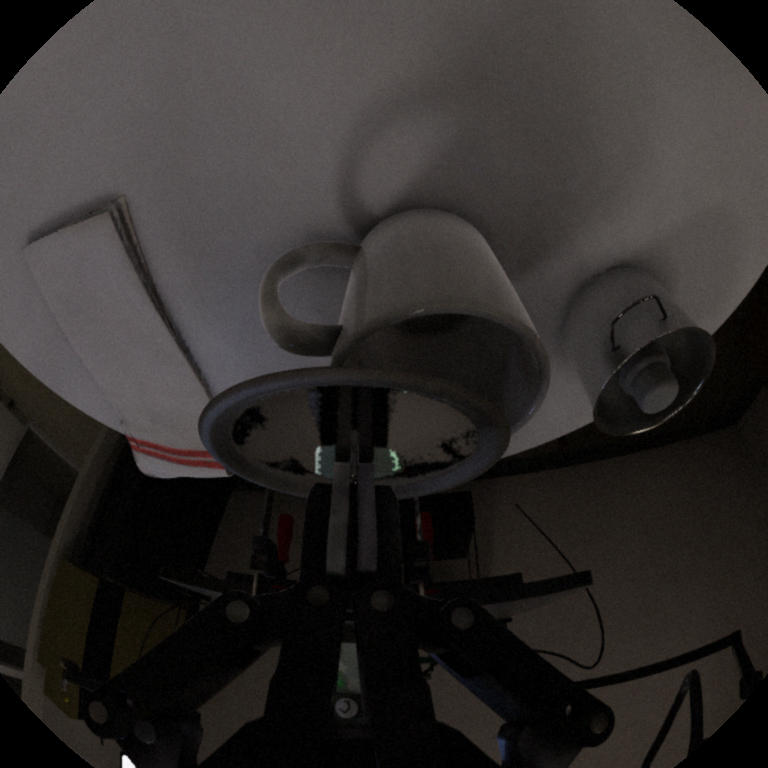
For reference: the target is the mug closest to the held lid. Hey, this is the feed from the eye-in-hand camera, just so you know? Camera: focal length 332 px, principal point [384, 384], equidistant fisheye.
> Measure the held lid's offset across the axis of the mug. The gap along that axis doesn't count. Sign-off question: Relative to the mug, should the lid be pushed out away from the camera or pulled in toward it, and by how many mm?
In toward the camera, 2.1 mm

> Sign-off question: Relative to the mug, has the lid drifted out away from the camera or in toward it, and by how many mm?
Out away from the camera, 2.1 mm

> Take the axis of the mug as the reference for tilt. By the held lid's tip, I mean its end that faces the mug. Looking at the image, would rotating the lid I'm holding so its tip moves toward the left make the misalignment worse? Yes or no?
Yes

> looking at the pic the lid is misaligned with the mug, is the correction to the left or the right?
to the right

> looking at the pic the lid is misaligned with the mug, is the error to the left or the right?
to the left

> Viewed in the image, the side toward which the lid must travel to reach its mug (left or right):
Right

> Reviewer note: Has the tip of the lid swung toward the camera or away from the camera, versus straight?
The tip has swung 9° toward the camera.

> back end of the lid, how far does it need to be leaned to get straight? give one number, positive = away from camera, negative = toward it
-9°
